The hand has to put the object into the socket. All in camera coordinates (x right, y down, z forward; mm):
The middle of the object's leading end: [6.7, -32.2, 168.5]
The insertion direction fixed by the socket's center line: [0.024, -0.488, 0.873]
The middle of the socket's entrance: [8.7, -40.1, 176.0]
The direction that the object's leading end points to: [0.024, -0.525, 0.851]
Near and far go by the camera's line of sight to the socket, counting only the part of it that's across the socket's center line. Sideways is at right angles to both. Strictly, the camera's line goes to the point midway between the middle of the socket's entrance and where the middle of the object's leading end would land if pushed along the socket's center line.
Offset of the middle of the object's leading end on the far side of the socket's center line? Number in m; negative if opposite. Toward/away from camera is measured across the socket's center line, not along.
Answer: 0.0032
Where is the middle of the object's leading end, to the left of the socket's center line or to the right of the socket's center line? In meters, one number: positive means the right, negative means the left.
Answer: -0.0020
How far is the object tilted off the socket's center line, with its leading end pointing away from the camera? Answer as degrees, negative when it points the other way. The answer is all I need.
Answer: -2
